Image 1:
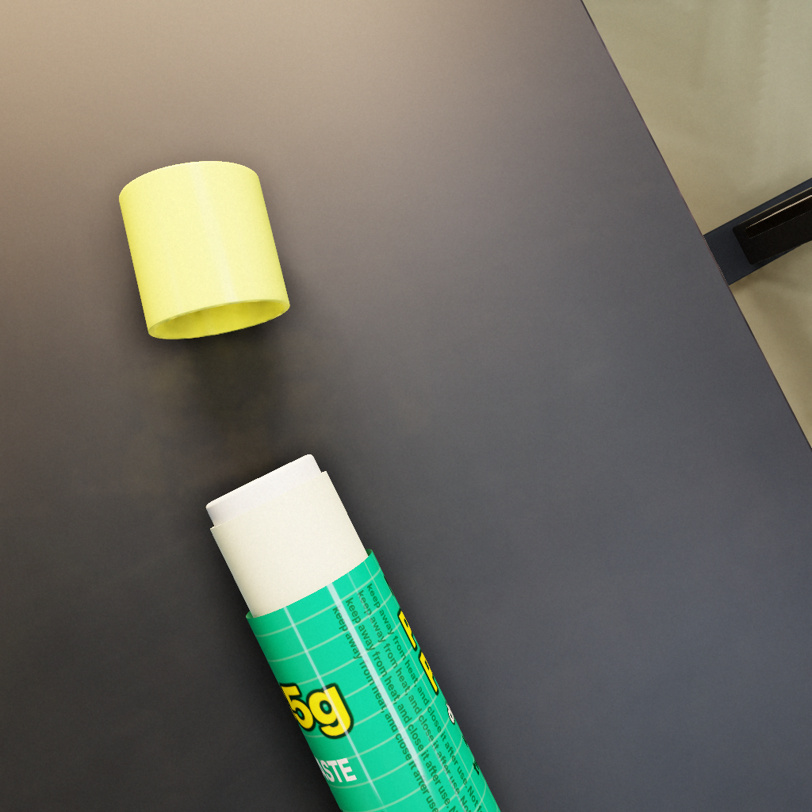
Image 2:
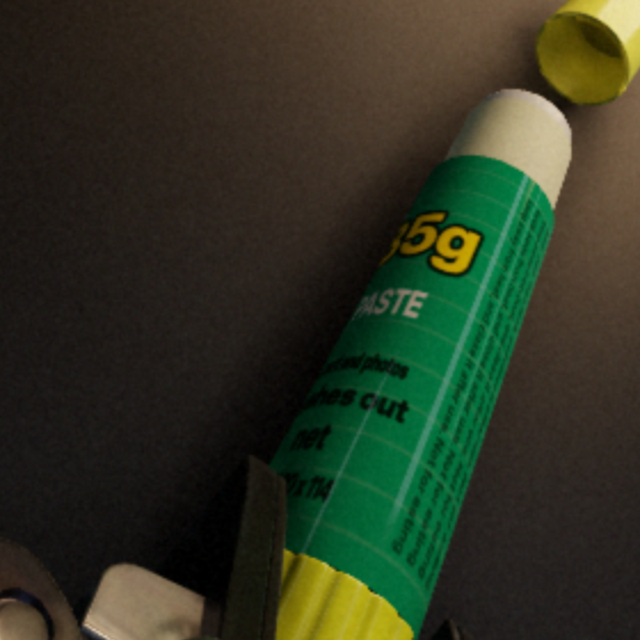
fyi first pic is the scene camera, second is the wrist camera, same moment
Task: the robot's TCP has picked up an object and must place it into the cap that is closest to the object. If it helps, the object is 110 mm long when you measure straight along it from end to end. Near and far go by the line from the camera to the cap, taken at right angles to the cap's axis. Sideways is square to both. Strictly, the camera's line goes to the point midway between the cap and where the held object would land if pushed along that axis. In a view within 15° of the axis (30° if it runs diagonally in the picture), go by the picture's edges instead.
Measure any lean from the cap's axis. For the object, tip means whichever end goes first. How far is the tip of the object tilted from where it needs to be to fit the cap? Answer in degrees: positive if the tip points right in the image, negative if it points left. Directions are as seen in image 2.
-13°

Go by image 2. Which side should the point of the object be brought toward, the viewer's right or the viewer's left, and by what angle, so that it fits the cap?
The viewer's right, 13°
